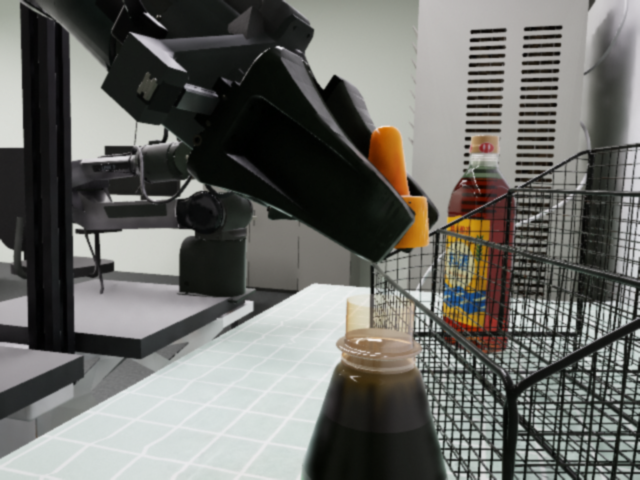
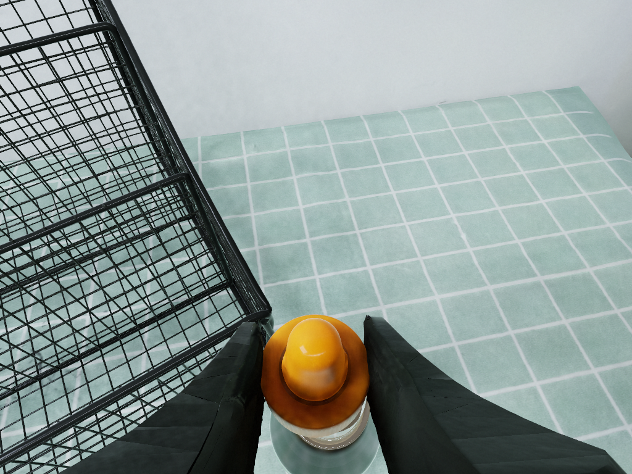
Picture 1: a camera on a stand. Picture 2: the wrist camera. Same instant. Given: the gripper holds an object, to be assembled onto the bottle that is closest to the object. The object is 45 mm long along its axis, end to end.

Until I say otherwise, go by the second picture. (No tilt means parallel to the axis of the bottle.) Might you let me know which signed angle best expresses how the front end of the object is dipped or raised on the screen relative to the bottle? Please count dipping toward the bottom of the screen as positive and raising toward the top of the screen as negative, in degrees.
-3°
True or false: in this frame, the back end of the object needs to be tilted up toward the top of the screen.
True
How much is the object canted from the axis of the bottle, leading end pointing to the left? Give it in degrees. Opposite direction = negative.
0
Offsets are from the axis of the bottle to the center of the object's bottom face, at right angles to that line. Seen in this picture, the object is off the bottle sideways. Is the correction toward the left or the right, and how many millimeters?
Toward the right, 5.4 mm
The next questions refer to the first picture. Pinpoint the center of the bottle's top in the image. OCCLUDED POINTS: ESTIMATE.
(379, 337)
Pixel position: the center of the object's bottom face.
(386, 245)
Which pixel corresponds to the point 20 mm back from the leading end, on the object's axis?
(386, 192)
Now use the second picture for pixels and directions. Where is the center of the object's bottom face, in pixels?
(315, 379)
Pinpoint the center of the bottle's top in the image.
(329, 400)
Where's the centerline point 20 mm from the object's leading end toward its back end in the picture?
(314, 365)
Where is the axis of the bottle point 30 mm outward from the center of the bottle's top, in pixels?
(332, 382)
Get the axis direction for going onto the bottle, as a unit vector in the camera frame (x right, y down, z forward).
[0.00, 0.56, 0.83]
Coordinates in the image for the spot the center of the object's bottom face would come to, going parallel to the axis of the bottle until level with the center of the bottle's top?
(315, 401)
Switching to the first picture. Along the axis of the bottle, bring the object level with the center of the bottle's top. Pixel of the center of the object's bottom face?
(383, 333)
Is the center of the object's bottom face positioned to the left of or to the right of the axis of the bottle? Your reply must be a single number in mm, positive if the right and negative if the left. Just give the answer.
+1.6
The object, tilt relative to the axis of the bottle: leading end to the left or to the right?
Right
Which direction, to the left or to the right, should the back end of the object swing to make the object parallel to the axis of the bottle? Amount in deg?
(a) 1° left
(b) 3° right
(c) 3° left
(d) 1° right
b
